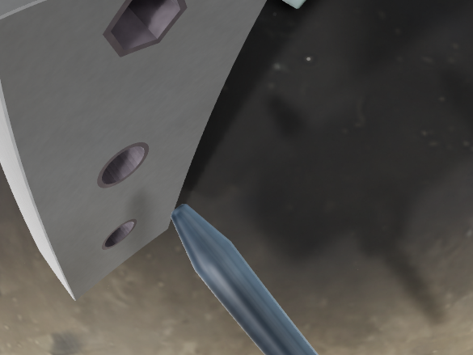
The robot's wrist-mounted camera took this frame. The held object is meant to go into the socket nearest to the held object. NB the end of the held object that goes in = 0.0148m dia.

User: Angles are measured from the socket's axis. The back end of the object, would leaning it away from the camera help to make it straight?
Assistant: No

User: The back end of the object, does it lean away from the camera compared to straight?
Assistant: Yes

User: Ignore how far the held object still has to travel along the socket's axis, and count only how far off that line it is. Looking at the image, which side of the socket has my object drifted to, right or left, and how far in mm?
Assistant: Right, 5.0 mm

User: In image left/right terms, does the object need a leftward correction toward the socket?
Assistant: Yes

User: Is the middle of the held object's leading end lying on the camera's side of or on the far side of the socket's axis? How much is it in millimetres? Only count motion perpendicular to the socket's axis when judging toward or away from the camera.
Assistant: 4.5 mm to the far side

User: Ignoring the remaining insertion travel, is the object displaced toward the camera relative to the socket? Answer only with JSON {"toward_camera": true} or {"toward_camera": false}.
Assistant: {"toward_camera": false}
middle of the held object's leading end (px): (176, 207)
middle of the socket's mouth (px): (123, 165)
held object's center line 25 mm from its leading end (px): (223, 269)
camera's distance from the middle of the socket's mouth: 12.8 cm
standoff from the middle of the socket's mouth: 21.4 mm
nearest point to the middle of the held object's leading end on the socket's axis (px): (162, 215)
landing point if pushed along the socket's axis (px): (138, 159)
